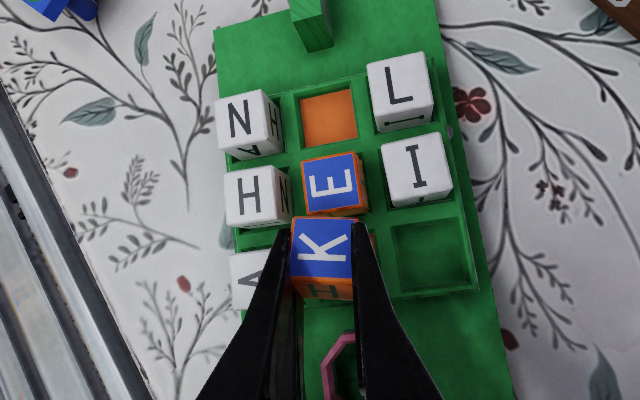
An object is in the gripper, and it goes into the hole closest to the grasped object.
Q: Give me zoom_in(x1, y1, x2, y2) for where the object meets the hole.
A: zoom_in(250, 150, 420, 320)
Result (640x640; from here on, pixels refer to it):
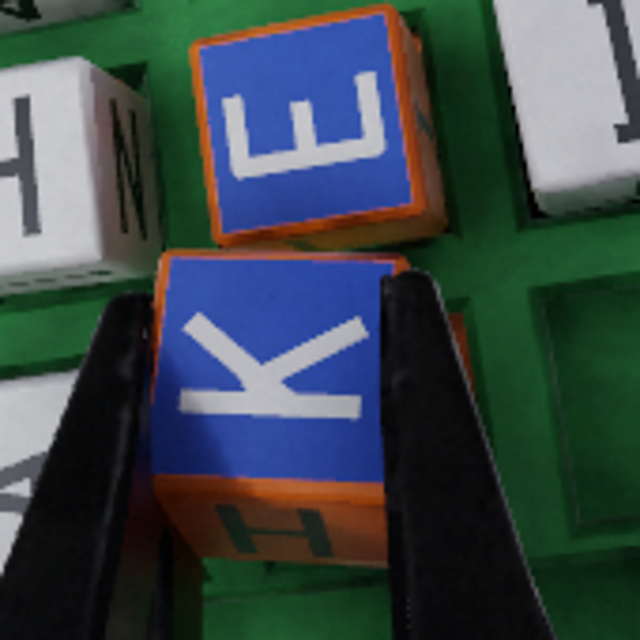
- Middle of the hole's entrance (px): x=368, y=436
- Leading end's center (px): x=299, y=450
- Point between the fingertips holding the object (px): x=277, y=329
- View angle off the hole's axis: 9°
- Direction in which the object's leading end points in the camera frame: [0.12, 0.48, 0.87]
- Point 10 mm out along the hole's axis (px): x=352, y=440
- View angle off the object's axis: 20°
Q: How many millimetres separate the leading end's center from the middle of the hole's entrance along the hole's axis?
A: Can't tell exactly from nearly end-on: probably 11 to 27 mm. A side view would help.
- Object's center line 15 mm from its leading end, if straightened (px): x=260, y=461
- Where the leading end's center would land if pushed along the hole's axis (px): x=332, y=441
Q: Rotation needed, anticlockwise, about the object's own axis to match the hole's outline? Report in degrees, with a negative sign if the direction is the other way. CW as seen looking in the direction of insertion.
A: 9
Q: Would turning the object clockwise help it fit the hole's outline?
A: No.
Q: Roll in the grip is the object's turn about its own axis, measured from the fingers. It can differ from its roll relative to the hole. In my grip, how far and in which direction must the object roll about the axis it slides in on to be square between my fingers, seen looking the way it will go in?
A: 6° counterclockwise
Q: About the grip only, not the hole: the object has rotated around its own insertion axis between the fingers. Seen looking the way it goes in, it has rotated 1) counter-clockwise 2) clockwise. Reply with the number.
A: 2
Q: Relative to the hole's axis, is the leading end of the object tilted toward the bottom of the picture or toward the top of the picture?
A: Down
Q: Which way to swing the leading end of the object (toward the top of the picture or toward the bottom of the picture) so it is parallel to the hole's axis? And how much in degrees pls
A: 22° up
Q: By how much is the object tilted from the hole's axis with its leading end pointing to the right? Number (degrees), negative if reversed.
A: -5
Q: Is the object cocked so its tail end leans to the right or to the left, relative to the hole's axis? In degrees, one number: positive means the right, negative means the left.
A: 5
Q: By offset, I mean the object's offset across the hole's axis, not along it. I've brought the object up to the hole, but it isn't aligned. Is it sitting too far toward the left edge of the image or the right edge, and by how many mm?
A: The left edge, 3.6 mm
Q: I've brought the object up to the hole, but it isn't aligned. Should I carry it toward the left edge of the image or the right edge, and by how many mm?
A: The right edge, 3.6 mm
